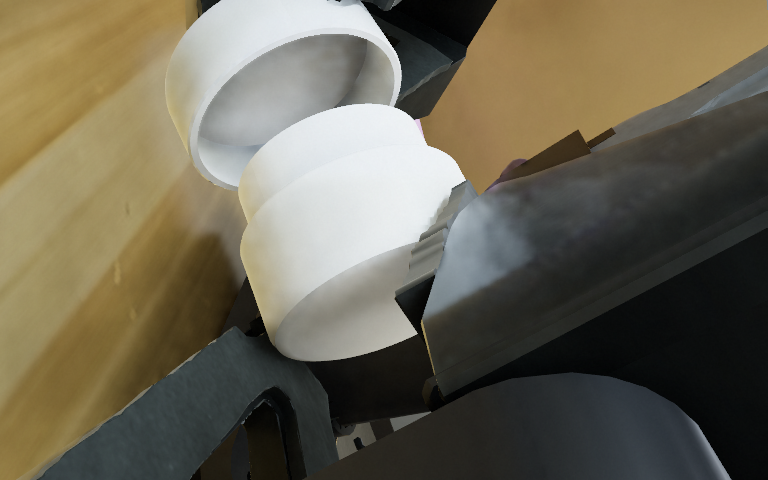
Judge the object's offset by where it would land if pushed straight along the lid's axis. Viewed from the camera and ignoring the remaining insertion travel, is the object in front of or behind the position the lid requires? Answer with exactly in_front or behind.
behind

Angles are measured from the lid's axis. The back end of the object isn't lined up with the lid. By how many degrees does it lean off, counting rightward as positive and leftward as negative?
-5°
